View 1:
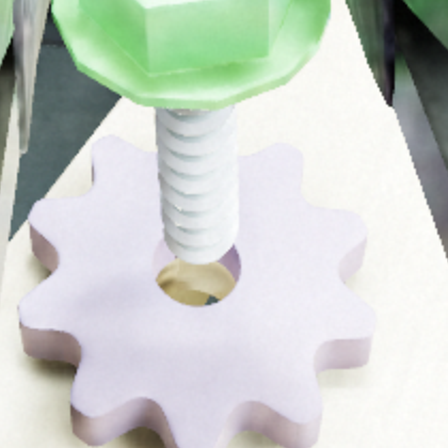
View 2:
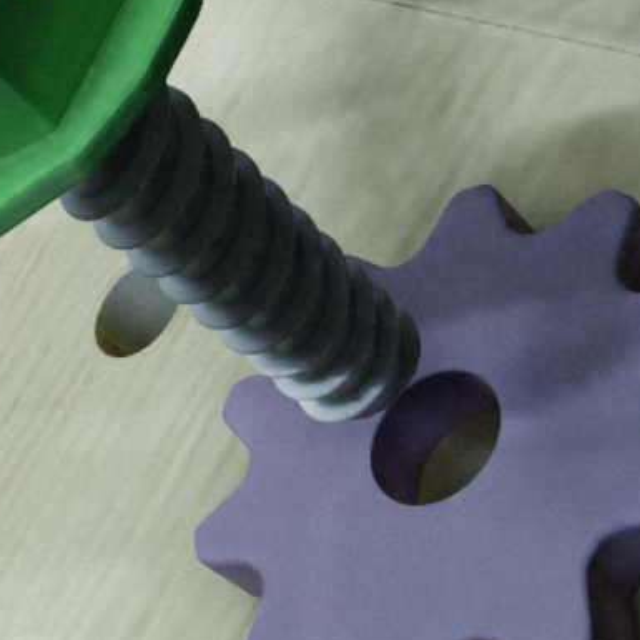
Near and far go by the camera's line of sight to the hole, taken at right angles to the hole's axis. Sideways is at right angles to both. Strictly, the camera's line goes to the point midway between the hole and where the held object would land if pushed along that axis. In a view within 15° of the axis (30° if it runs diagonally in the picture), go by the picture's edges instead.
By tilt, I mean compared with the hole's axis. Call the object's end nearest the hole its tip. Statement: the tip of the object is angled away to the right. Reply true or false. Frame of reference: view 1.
true

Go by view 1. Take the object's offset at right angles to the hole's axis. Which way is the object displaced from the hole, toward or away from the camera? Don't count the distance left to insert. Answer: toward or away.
toward

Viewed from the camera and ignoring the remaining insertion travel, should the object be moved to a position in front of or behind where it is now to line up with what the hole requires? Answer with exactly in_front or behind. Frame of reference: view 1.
behind
